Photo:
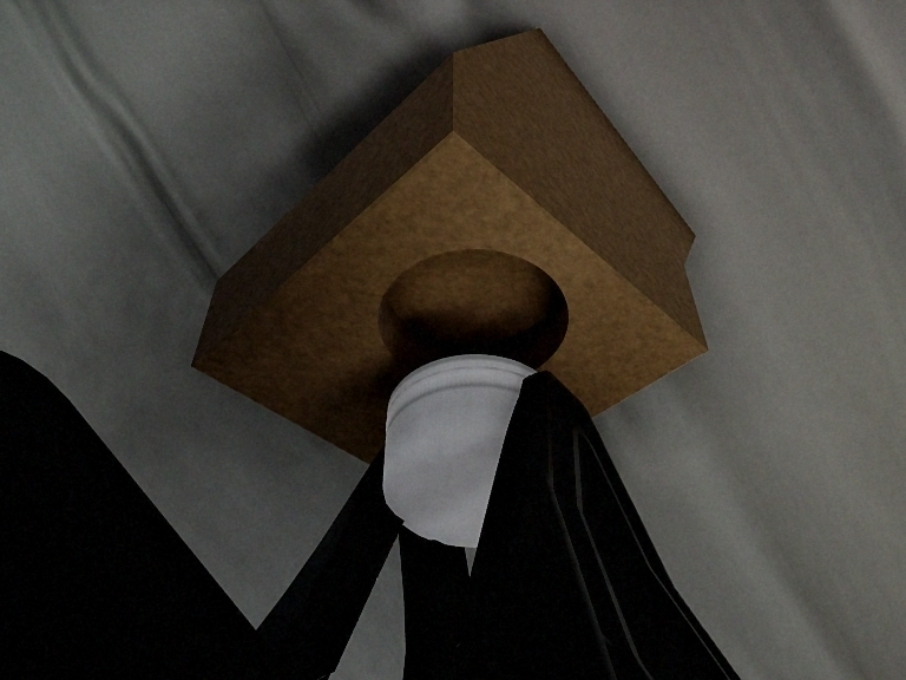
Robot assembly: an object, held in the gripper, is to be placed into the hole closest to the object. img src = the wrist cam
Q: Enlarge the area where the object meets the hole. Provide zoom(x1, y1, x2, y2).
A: zoom(290, 230, 650, 590)
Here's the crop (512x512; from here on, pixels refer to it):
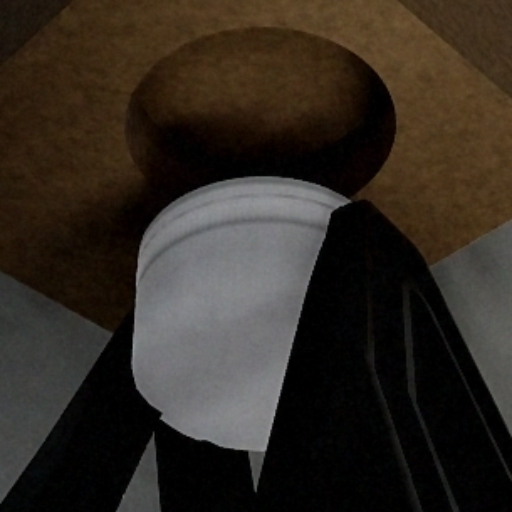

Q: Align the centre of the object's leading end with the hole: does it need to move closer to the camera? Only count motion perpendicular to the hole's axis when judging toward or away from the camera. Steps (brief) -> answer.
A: Leading end at (260, 259), hole at (260, 132)
Gap along the axis ≈ 12.2 mm
Pushed straight in, it lands at (259, 192)
Its miss has a component of 60.0 px farther from the camera
Scale that way ≈ 5.14 px/mm
Offset = 60.0 / 5.14 = 11.7 mm
Answer: Yes

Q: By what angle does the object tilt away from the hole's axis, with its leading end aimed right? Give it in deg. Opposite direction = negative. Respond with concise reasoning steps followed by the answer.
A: Leading end at (260, 259)
20 mm back along its center line: (264, 387)
If it were straight, that would be at (263, 387)
The difference has a component of 1.1 px right
At about 8.27 px/mm, that's 1.1 / 8.27 = 0.1 mm
Its rear end leans asin(0.1 / 20) = 0° that way
Answer: 0

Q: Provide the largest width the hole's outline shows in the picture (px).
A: 271 px

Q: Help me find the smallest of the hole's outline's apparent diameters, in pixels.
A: 195 px

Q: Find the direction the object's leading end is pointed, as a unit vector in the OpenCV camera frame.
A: [0.00, -0.71, 0.70]
